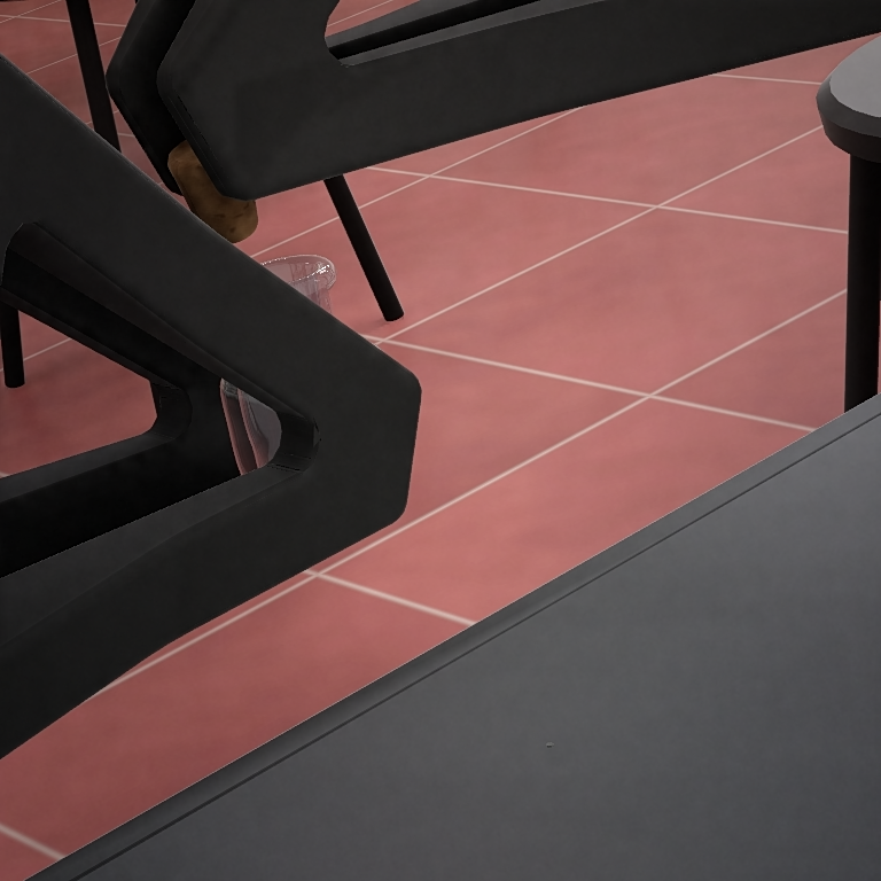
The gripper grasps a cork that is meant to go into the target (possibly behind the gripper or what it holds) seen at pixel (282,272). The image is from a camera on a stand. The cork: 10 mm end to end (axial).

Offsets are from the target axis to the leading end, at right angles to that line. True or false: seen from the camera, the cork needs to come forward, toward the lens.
False

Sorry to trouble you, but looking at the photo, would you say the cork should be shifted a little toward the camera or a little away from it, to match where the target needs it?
away

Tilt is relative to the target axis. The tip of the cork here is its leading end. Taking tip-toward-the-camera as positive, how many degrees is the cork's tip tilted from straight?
-10 degrees

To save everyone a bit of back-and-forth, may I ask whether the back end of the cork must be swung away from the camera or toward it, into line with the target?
Away

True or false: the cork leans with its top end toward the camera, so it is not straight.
True

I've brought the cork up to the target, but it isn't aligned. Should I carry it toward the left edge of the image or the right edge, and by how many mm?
The right edge, 3.8 mm

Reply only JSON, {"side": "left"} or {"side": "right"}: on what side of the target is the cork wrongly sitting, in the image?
{"side": "left"}
